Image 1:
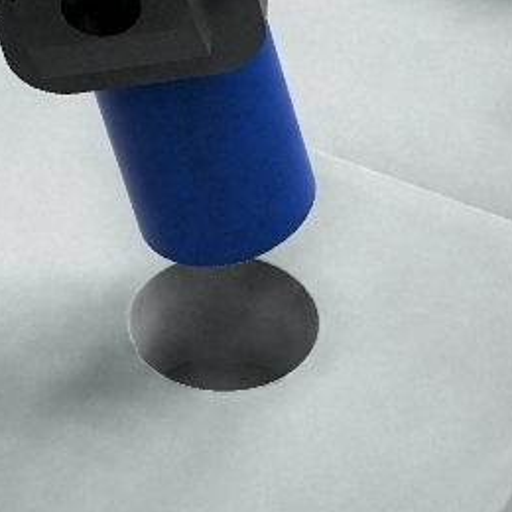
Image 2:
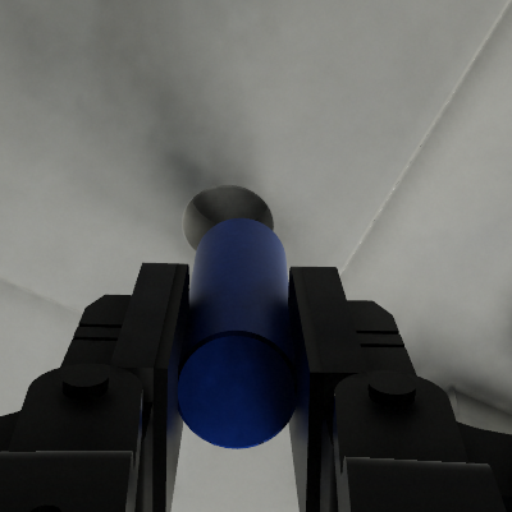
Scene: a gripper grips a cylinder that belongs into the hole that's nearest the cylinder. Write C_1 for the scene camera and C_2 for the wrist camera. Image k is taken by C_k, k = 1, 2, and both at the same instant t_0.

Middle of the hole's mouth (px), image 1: (223, 321)
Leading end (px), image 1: (227, 206)
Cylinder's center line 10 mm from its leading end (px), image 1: (202, 124)
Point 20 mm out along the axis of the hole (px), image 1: (225, 161)
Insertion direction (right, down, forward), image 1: [0.05, 0.71, 0.71]
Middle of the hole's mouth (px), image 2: (227, 225)
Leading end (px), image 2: (240, 261)
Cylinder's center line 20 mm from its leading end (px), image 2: (239, 305)
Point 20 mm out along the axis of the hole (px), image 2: (221, 287)
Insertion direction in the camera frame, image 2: [0.05, -0.34, 0.94]
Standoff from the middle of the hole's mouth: 11.7 mm
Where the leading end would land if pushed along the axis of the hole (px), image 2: (243, 226)
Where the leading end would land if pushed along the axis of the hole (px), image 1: (226, 298)

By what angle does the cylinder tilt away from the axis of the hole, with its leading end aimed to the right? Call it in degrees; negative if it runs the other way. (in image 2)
0

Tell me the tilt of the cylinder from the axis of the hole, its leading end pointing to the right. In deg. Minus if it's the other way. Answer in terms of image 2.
0

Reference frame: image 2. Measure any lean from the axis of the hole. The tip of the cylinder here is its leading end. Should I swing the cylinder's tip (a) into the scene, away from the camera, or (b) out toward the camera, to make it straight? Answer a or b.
b

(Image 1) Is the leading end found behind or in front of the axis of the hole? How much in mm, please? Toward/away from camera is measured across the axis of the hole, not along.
2.8 mm behind

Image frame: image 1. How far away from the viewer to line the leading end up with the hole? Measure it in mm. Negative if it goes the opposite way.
-2.8
